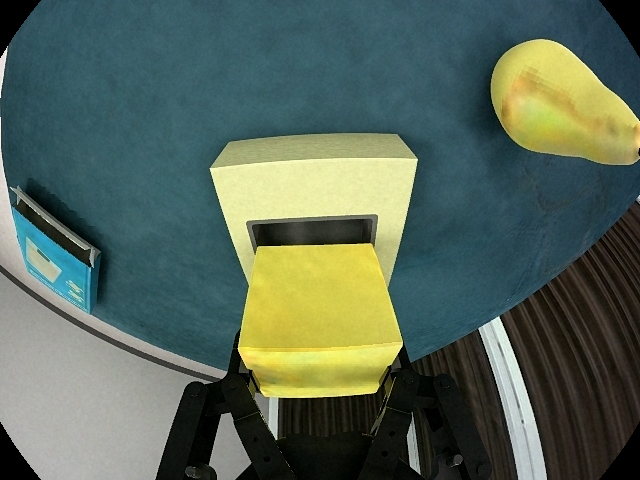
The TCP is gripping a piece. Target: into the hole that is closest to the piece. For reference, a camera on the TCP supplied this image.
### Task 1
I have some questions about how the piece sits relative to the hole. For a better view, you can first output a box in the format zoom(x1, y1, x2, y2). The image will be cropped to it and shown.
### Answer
zoom(230, 160, 510, 440)
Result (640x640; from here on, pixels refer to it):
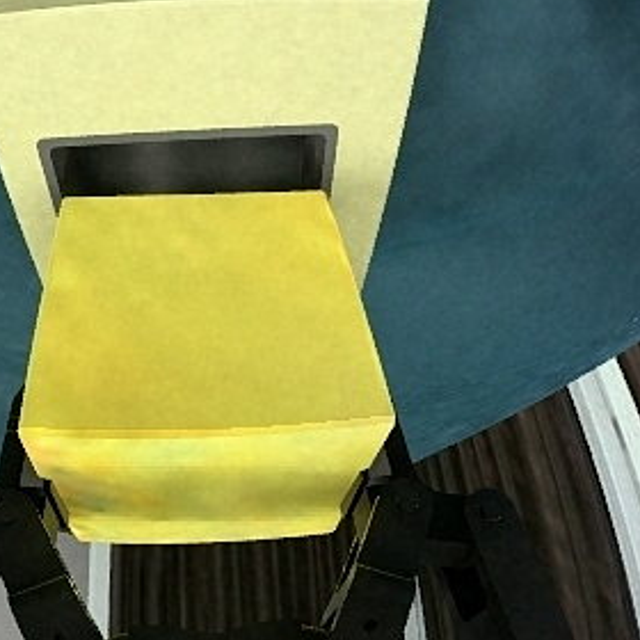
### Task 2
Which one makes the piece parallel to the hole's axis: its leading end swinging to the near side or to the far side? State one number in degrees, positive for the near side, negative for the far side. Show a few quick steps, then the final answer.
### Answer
Leading end at [196, 279]
50 mm back along its center line: [202, 427]
If it were straight, that would be at [201, 433]
The difference has a component of 5.6 px to the near side
At about 1.5 px/mm, that's 5.6 / 1.5 = 3.7 mm
Its tail end leans asin(3.7 / 50) = 4° that way, so its leading end points to the far side
Final answer: 4
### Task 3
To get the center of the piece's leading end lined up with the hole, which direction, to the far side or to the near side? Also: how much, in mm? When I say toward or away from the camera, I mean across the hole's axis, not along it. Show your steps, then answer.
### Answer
Leading end at [196, 279], hole at [193, 234]
Gap along the axis ≈ 7.5 mm
Pushed straight in, it lands at [196, 260]
Its miss has a component of 25.4 px to the far side
Scale that way ≈ 2.15 px/mm
Offset = 25.4 / 2.15 = 11.8 mm
Final answer: 11.8 mm to the near side
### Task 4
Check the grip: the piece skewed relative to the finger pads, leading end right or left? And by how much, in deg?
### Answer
0°
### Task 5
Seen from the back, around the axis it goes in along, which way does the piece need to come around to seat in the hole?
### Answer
Counterclockwise
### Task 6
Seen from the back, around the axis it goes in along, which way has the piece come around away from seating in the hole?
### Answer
Clockwise
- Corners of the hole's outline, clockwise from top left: [47, 146], [329, 133], [304, 299], [94, 307]
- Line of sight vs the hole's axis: 48°
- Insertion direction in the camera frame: [-0.03, -0.68, 0.73]
